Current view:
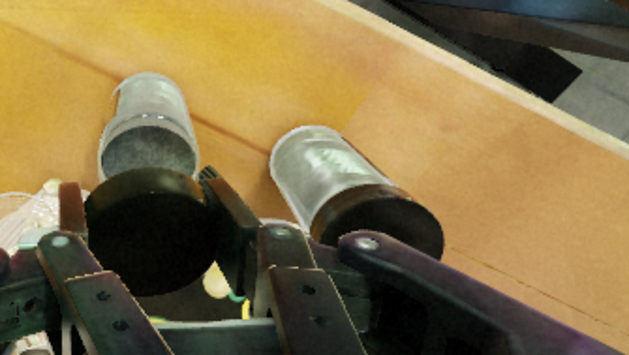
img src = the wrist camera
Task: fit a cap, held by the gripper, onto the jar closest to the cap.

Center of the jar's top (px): [148, 164]
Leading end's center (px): [144, 221]
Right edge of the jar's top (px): [194, 165]
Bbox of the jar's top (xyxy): [103, 122, 193, 204]
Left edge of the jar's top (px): [102, 164]
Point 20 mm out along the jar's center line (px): [148, 185]
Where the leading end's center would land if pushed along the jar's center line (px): [144, 172]
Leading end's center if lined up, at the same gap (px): [148, 212]
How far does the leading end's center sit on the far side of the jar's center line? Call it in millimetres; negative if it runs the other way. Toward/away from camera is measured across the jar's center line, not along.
3
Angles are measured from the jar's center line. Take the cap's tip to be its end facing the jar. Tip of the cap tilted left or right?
Left
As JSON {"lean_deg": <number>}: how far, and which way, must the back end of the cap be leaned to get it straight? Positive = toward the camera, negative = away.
{"lean_deg": 12}
